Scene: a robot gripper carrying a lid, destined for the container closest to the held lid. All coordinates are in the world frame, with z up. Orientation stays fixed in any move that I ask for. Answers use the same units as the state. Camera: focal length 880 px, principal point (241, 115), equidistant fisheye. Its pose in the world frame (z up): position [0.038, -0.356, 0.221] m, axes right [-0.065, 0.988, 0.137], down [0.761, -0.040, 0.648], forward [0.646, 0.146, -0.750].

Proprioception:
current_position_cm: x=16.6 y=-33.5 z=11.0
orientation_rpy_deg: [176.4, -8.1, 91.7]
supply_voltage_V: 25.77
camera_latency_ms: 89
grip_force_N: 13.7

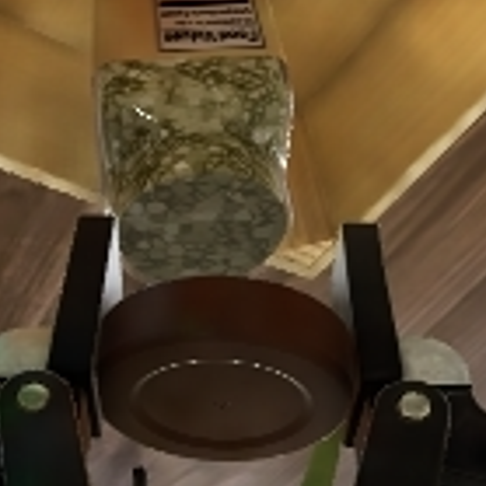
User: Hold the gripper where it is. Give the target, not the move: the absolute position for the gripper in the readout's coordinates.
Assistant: x=16.6 y=-33.5 z=11.0
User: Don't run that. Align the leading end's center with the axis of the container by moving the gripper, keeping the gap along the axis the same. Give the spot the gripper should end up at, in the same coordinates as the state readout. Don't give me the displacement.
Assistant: x=16.8 y=-33.6 z=11.0
